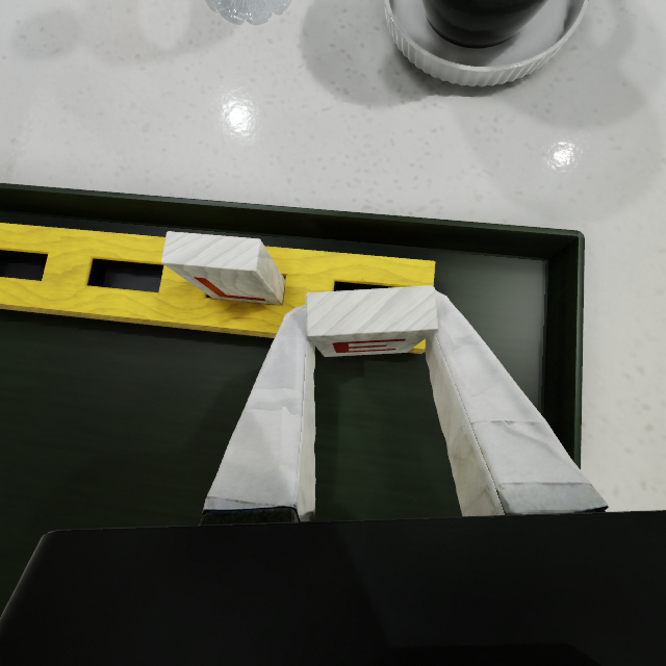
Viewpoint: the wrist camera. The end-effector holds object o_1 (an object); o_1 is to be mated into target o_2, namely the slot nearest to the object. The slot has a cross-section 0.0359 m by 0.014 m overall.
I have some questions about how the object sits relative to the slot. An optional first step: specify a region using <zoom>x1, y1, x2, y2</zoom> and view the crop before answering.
<zoom>230, 280, 440, 490</zoom>
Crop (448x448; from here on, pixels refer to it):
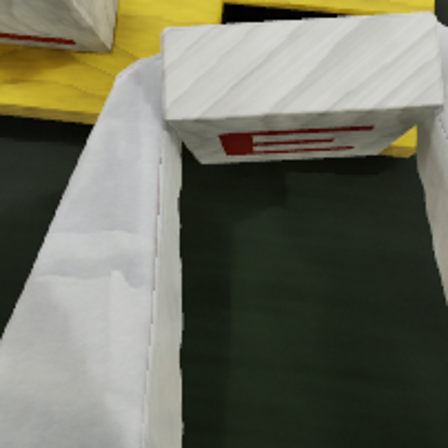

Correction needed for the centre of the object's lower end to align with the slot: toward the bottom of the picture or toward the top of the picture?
Up

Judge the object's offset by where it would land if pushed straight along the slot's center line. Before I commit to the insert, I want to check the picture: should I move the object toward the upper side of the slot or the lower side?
Move it toward the upper side in the picture.

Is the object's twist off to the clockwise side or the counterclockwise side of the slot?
counterclockwise

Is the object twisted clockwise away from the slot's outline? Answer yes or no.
No

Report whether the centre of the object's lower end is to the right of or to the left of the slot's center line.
Left

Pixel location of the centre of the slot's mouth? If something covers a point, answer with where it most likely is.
[304, 40]

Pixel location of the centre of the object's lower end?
[287, 128]

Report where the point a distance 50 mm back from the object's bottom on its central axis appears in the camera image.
[298, 75]

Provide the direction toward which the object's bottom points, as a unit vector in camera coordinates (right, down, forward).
[0.05, 0.15, 0.99]

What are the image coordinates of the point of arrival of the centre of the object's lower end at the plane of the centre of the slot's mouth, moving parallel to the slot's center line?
[285, 137]
